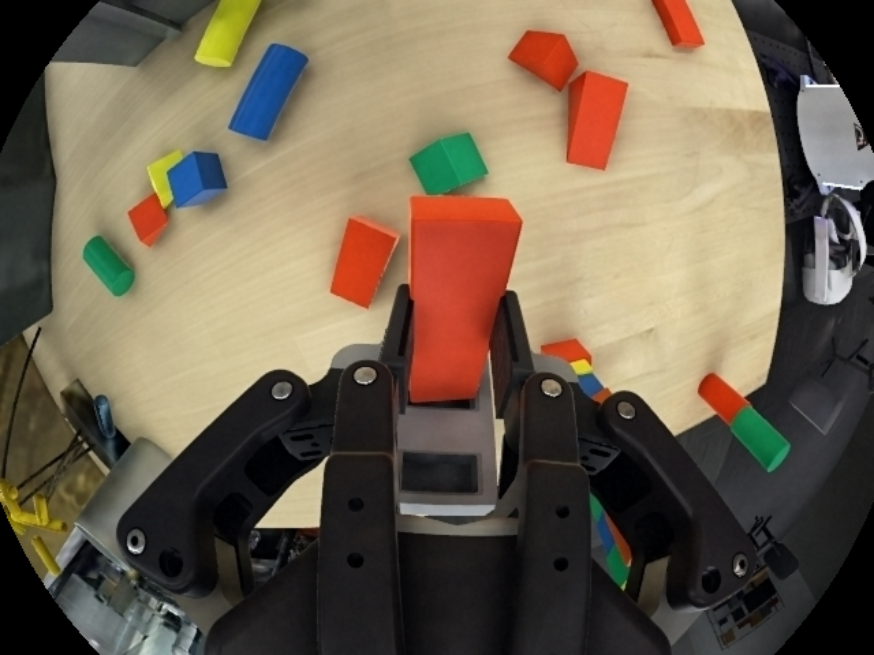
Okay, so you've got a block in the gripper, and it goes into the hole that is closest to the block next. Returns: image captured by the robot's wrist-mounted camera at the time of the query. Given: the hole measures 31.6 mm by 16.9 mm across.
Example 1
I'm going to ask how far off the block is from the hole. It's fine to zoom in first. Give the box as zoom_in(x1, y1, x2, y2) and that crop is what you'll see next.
zoom_in(370, 170, 650, 450)
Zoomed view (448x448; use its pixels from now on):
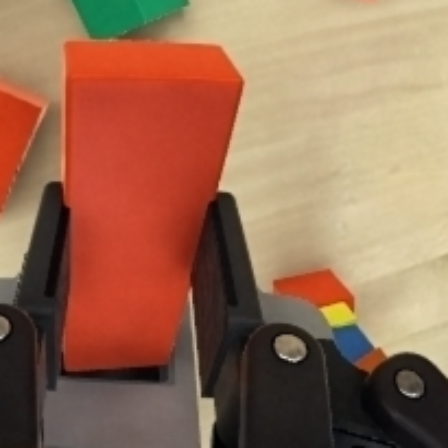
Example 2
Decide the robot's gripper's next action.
Turn the block 8 degrees clockwise, as seen from its rear end. Then guide it straight in.
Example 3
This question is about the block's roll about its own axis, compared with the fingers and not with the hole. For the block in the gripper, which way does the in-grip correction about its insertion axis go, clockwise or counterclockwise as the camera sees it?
clockwise
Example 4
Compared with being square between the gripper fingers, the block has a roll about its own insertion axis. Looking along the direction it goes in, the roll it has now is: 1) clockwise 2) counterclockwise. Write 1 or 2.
2
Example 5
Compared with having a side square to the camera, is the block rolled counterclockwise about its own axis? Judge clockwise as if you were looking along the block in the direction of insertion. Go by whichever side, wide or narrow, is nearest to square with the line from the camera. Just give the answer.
Yes
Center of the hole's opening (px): (113, 354)
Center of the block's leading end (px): (114, 347)
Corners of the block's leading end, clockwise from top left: (61, 329), (159, 324), (168, 365), (64, 372)
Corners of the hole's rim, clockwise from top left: (61, 326), (165, 332), (168, 382), (57, 376)
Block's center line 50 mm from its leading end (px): (131, 221)
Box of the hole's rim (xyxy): [57, 326, 168, 382]
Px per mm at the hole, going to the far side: 2.9
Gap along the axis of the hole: 3 mm
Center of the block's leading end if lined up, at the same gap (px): (114, 348)
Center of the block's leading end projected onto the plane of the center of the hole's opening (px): (113, 353)
